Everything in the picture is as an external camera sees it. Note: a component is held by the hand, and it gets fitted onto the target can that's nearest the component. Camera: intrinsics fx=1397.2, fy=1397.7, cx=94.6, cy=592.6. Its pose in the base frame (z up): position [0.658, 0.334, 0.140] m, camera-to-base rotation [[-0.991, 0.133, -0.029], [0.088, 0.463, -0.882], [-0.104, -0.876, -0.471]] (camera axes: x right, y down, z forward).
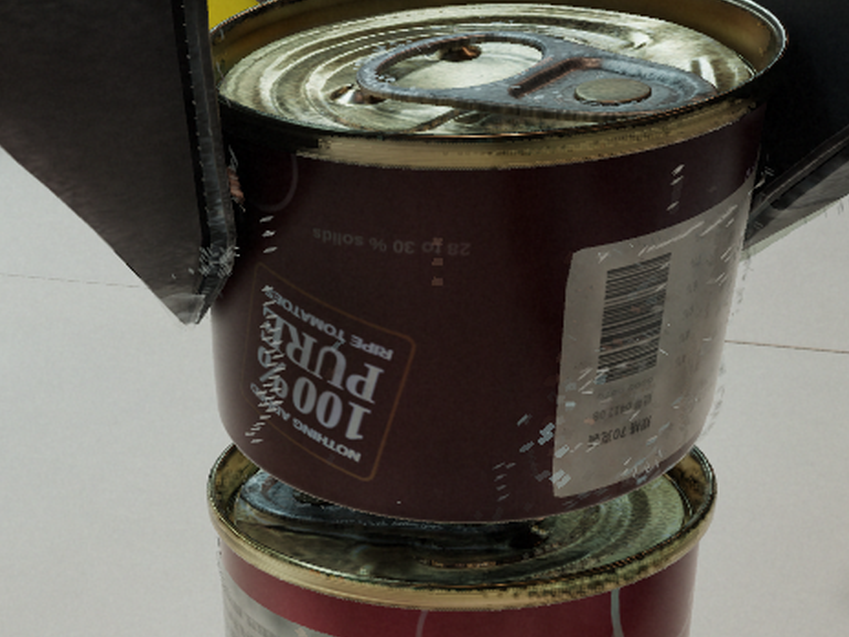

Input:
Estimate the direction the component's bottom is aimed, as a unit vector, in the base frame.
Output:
[-0.01, -0.14, -0.99]

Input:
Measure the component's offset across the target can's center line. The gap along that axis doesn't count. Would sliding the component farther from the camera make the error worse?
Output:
Yes

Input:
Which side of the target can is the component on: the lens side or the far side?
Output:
the far side

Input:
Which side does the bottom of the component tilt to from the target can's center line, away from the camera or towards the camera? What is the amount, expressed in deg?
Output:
8° away

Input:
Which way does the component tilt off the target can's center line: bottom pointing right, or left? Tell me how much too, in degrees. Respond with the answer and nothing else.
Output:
2° left

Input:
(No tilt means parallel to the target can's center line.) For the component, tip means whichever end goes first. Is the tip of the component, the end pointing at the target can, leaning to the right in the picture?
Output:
No

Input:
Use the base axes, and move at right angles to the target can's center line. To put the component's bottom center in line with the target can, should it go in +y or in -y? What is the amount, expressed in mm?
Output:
3 mm +y
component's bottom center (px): (458, 404)
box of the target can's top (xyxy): [206, 382, 719, 586]
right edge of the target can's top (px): (717, 468)
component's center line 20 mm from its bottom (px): (469, 231)
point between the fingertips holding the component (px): (441, 268)
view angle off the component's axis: 61°
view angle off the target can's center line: 66°
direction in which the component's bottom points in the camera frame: [0.10, 0.80, 0.59]
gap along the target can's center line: 7 mm
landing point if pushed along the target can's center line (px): (456, 458)
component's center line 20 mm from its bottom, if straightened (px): (461, 222)
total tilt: 8°
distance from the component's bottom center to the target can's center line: 3 mm
